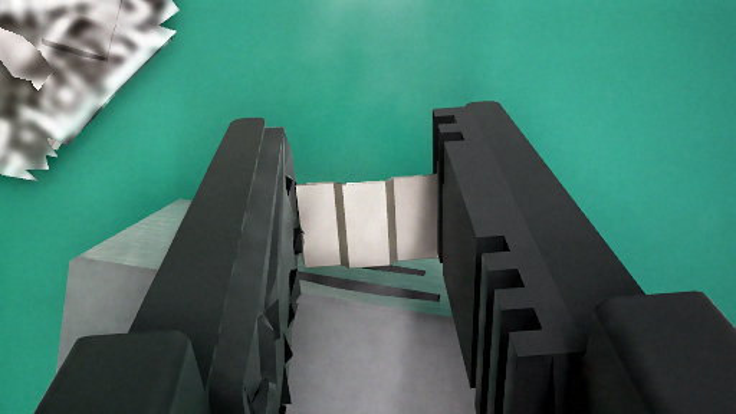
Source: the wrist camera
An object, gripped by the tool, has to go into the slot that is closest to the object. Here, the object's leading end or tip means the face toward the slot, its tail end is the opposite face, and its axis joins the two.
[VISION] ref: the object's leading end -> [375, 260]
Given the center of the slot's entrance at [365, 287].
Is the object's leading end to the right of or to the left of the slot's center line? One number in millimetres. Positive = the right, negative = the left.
1
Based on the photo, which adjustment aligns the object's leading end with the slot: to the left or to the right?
Left
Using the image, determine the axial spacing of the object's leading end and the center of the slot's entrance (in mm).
3
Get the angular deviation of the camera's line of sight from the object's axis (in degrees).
62
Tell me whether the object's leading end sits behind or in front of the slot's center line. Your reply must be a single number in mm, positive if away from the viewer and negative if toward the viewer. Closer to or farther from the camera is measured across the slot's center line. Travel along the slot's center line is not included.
0
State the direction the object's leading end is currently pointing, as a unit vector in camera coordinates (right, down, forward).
[0.06, 0.91, 0.40]
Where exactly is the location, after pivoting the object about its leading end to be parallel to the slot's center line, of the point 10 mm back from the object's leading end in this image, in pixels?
[391, 175]
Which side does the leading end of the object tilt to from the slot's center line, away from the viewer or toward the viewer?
Away
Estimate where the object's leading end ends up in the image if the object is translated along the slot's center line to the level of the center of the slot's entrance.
[370, 288]
